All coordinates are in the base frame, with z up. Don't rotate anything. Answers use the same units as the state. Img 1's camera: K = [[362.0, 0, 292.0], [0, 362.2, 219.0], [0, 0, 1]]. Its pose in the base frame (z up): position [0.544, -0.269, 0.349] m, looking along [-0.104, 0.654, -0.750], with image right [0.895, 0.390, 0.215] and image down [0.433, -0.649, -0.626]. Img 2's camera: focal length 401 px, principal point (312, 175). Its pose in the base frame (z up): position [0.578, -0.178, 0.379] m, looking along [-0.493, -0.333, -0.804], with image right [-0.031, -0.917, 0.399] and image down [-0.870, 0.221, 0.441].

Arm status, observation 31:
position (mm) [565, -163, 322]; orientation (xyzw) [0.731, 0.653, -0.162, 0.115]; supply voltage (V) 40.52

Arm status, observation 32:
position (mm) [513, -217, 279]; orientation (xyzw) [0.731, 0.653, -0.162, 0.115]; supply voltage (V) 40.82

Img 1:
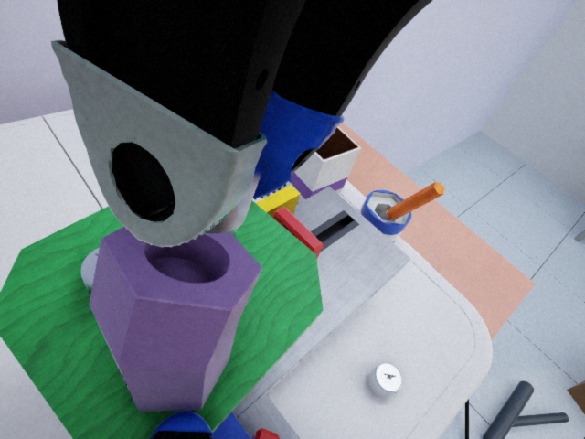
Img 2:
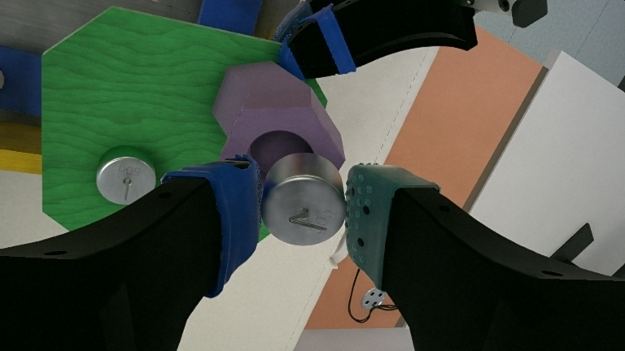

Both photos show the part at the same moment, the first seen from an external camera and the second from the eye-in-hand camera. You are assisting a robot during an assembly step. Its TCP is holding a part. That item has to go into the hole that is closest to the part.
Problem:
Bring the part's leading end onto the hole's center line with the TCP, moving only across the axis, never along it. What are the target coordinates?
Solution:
[511, -209, 276]
